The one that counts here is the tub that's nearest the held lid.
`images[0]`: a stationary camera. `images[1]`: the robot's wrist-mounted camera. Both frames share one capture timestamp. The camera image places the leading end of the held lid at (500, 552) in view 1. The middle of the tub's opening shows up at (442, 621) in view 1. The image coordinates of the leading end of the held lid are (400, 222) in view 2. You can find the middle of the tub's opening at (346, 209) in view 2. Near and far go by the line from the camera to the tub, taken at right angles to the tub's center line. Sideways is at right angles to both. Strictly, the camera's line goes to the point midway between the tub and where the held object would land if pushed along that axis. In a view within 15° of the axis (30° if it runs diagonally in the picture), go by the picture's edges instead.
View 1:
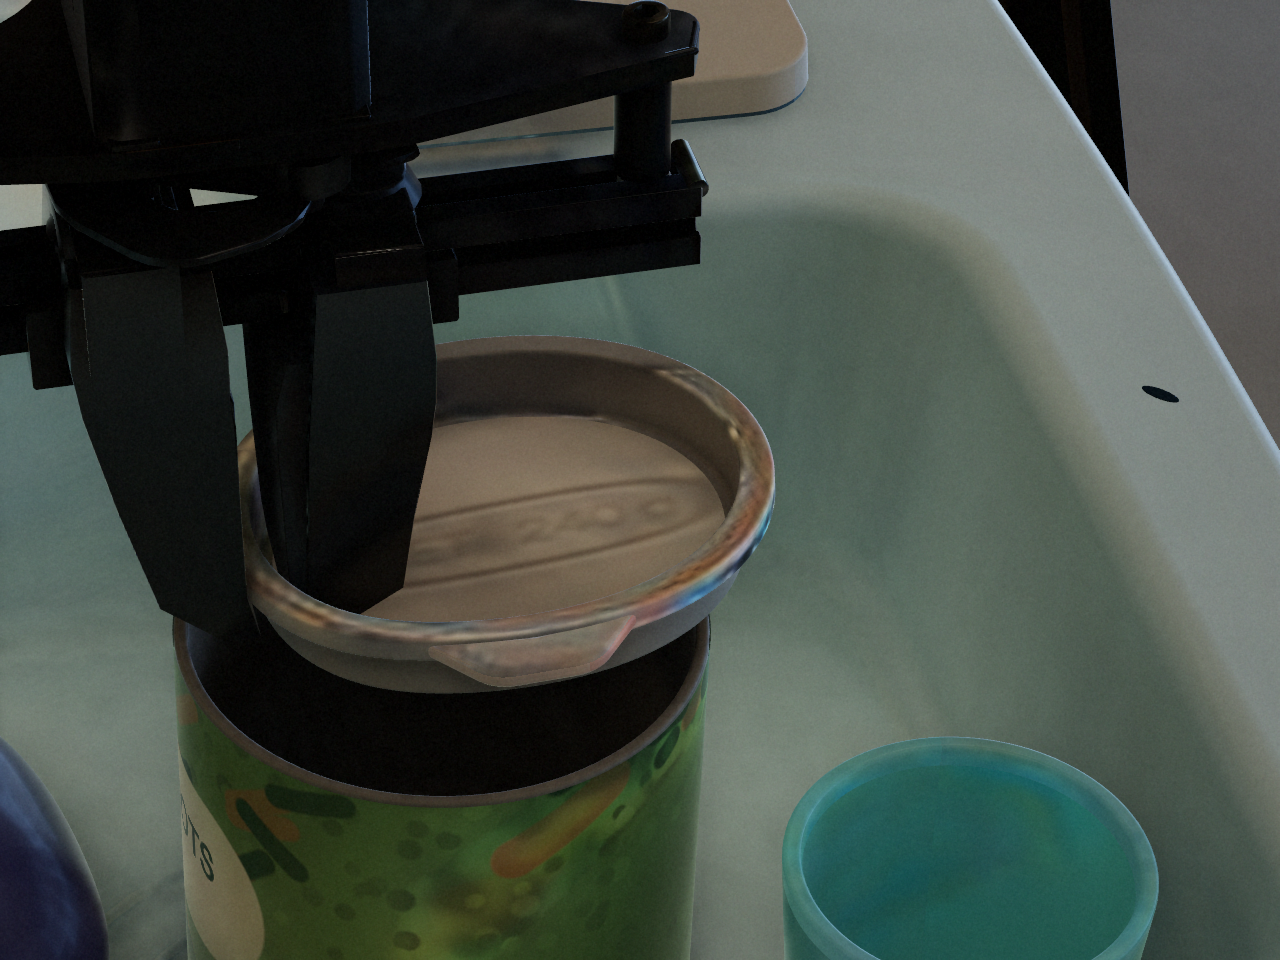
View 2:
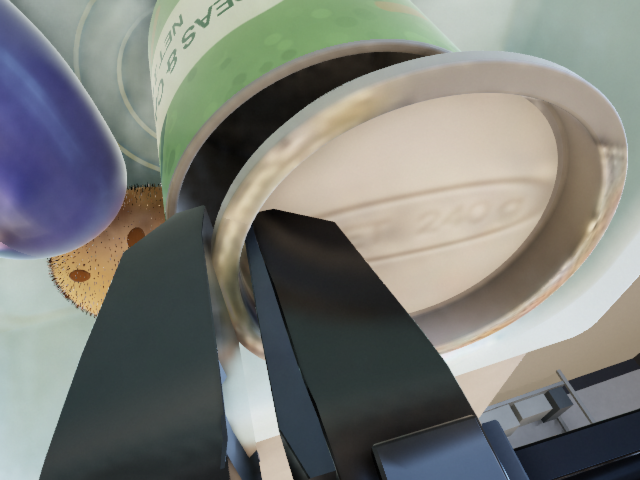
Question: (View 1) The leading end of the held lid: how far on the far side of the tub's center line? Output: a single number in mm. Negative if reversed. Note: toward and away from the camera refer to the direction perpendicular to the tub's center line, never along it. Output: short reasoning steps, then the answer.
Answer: View 1: leading end at (500, 552), tub at (442, 621)
View 2: leading end at (400, 222), tub at (346, 209)
Let g be the gap along the axis, d the offset away from view 1's camera, and s the offset to the right in view 1
s ≈ 6.5 mm
In view 1 it looks 8.0 mm out along the axis: 0.76 g + 0.65 d - 0.01 s = 8.0
In view 2 it looks 6.1 mm out along the axis: 0.76 g - 0.55 d + 0.33 s = 6.1
Solving: g = 7.7 mm, d = 3.4 mm
Final answer: 3.4

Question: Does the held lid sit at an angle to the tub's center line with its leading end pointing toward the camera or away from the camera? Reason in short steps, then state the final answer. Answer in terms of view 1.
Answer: If it were straight, the held lid would be seen about 50° from end-on
It's seen about 55° from end-on
Its rear end leans 55 - 50 = 5° away from the camera, so its leading end points toward the camera
Final answer: Toward

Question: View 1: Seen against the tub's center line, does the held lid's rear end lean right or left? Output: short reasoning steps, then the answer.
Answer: Leading end at (500, 552)
10 mm back along its center line: (494, 481)
If it were straight, that would be at (503, 485)
The difference has a component of 9.1 px left
At about 8.77 px/mm, that's 9.1 / 8.77 = 1.0 mm
Its rear end leans asin(1.0 / 10) = 6° that way, so its leading end points right
Final answer: Left

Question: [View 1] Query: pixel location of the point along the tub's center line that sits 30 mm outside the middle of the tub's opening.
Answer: (447, 416)

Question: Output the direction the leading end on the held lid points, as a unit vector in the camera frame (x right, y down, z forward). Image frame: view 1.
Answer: [0.06, 0.83, 0.56]

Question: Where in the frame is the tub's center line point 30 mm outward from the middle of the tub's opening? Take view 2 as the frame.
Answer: (417, 356)

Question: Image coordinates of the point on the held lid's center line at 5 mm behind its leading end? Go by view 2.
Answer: (411, 242)

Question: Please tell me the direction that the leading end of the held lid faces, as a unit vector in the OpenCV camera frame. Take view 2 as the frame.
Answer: [-0.21, -0.68, 0.70]

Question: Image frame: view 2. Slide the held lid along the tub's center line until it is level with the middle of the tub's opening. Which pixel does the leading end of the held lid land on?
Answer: (383, 192)

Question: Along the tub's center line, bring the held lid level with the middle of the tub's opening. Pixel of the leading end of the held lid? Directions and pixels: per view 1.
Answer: (499, 603)

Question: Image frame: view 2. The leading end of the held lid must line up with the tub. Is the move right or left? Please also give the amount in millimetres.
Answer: Left, 7.3 mm

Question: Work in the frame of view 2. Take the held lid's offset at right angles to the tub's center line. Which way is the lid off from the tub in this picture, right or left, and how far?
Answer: Right, 7.3 mm
